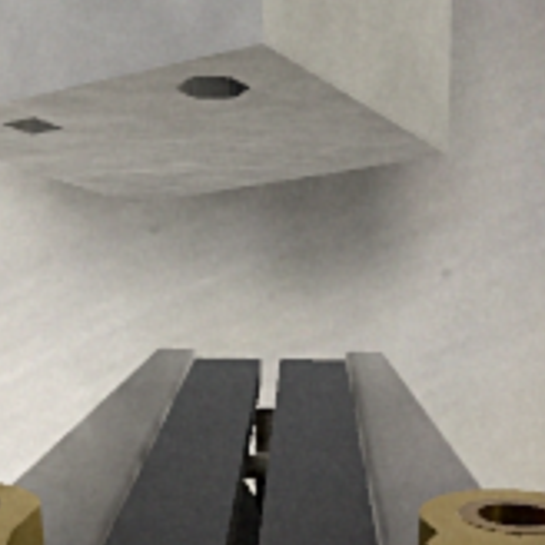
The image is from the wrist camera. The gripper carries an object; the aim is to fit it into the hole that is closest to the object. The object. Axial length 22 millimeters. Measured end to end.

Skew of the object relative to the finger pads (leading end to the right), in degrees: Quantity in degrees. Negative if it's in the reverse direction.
-1.1
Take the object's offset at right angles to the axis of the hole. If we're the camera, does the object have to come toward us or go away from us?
away from us
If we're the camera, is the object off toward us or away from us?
toward us
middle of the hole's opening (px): [212, 88]
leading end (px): [268, 408]
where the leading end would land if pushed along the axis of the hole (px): [261, 82]
